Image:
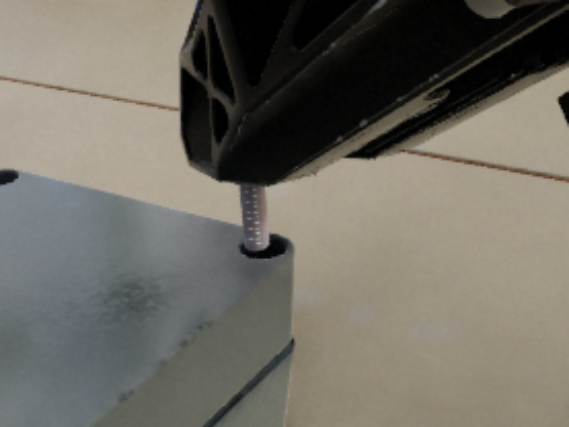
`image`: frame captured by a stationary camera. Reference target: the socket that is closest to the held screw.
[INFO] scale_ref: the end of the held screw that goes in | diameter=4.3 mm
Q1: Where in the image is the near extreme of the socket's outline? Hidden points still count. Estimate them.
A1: [262, 258]
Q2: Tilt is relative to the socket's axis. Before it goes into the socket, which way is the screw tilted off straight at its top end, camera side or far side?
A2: Far side
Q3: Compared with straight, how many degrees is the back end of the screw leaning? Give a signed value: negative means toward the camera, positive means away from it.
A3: +11°
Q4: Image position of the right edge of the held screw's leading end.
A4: [270, 246]
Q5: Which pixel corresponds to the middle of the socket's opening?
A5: [263, 246]
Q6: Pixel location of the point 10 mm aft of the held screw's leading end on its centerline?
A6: [252, 190]
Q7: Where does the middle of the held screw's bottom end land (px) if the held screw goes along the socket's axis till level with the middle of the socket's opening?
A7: [257, 259]
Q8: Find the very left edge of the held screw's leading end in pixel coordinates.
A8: [244, 249]
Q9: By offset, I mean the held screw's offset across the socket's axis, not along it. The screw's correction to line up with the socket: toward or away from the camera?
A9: Away
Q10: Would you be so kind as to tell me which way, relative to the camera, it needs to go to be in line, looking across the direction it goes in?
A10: Away from the camera
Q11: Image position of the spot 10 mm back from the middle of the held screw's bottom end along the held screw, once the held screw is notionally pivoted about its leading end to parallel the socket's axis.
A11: [260, 193]
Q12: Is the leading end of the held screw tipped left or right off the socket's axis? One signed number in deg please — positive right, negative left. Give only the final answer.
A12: 7
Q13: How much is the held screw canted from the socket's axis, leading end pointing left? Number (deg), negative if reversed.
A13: -7
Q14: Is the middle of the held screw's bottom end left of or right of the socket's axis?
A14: left
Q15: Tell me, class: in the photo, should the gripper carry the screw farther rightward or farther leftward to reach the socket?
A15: It should carry it farther rightward.
